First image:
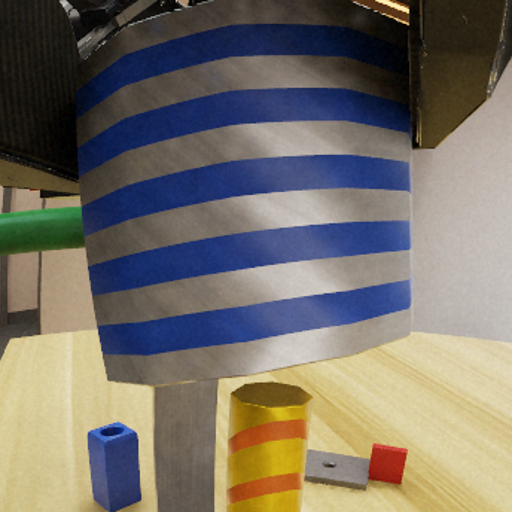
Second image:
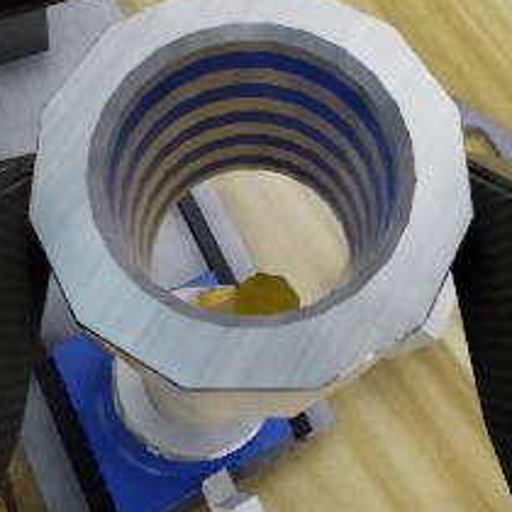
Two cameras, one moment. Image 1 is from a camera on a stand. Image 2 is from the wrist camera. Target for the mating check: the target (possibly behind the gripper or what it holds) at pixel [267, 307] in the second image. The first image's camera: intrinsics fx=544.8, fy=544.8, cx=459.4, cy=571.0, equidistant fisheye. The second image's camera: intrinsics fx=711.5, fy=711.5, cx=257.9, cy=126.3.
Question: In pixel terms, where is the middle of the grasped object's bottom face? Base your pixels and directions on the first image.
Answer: (259, 338)
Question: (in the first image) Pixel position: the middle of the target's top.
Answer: (272, 393)
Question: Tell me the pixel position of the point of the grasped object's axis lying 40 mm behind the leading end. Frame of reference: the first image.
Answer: (245, 81)
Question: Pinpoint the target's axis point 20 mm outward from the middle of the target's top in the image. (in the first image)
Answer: (290, 256)
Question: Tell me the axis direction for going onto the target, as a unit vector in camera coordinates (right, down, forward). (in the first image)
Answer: [-0.23, 0.80, 0.55]
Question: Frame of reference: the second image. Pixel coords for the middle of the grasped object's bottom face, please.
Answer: (251, 264)
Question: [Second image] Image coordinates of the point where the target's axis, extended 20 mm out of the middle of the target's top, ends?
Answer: (301, 278)
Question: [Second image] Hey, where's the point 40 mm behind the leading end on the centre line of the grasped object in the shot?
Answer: (251, 174)
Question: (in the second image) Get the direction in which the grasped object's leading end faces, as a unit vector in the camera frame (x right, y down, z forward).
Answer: [-0.01, 0.42, 0.91]
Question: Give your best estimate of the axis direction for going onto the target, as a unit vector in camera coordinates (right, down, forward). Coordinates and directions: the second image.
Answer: [-0.23, 0.43, 0.88]
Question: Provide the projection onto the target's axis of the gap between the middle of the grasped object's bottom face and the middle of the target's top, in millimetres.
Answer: 6.7 mm
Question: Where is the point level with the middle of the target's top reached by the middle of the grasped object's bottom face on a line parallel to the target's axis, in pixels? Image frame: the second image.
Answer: (242, 274)
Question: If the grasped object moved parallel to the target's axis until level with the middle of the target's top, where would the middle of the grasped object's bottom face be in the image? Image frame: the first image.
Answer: (254, 379)
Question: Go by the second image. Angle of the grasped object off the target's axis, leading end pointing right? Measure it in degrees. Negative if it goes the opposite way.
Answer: 13
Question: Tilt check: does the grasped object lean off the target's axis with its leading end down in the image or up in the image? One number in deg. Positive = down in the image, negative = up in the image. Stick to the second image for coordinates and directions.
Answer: -1
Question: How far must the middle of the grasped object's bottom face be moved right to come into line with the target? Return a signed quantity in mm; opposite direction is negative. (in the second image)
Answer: 4.4
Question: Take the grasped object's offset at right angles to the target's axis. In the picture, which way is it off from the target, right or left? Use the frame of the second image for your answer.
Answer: left
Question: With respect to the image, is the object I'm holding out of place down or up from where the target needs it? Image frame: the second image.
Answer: up
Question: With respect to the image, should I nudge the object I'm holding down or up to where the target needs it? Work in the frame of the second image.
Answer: down
